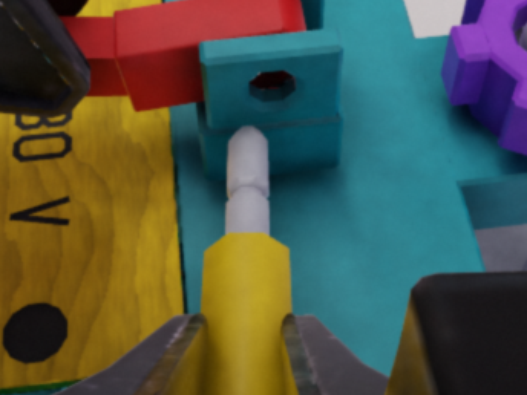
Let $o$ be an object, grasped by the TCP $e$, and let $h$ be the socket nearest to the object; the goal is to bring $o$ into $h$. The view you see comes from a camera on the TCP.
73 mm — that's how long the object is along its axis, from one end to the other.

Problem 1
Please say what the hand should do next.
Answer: Tilt the object's back end 4° right and 13° away from the camera, pivoting on its leading end. Shift the object 6.3 mm right and 8.5 mm toward the camera. Then guide it straight in.
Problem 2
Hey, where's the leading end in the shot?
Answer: (248, 134)
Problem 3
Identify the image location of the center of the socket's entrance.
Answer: (273, 91)
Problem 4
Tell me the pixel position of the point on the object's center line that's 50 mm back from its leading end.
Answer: (247, 332)
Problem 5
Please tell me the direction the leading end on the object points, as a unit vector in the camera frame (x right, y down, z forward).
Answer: [-0.01, -0.66, 0.75]
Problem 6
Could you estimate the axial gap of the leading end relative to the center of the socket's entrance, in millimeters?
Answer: 3.7 mm
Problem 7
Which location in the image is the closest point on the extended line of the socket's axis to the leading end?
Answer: (275, 105)
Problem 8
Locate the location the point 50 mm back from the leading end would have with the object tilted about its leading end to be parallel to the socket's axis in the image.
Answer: (275, 363)
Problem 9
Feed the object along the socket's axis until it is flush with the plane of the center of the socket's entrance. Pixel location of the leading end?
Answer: (246, 120)
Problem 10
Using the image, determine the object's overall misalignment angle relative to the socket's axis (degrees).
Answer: 14°
